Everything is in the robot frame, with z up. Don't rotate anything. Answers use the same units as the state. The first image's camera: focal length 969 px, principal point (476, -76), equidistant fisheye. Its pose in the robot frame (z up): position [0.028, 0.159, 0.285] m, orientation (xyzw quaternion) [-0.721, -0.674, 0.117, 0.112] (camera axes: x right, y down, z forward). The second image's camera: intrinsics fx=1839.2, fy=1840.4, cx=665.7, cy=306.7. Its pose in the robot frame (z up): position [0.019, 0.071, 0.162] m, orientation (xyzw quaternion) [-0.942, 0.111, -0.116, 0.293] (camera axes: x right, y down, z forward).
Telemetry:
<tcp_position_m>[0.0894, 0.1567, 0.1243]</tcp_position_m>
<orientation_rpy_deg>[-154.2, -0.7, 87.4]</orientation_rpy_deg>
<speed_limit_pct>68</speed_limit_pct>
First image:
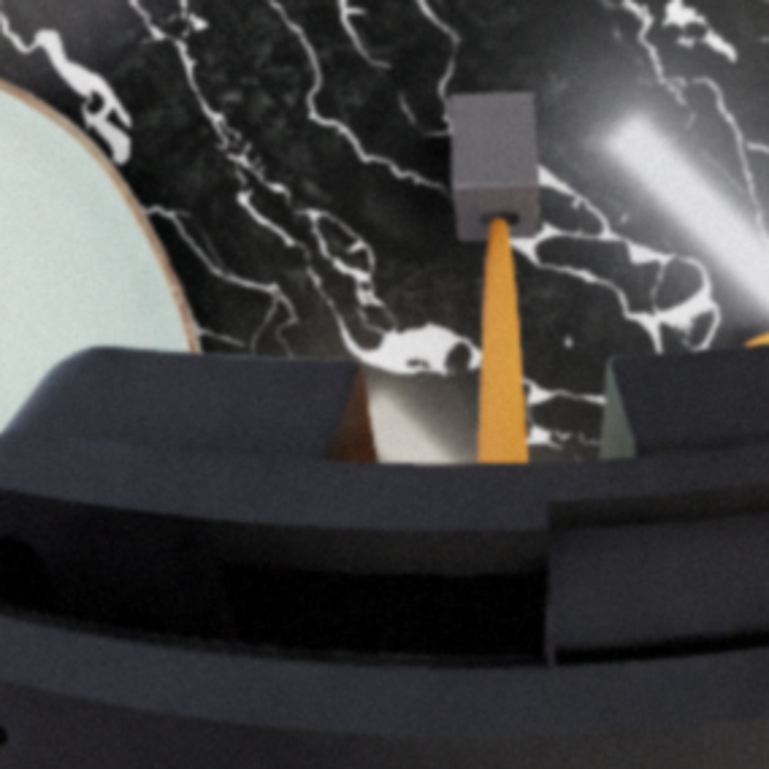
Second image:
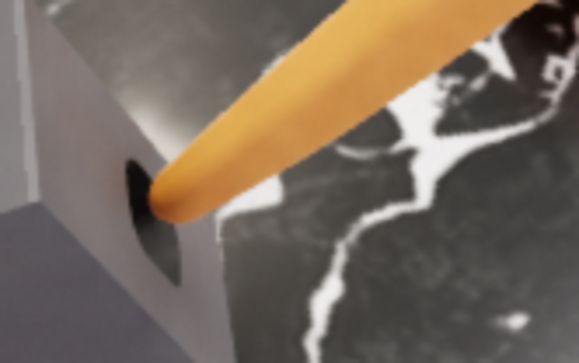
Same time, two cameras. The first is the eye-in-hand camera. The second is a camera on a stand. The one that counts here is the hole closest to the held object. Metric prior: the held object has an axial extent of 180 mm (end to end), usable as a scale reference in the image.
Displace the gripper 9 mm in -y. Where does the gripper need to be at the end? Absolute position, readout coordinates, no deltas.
[0.0894, 0.1477, 0.1243]
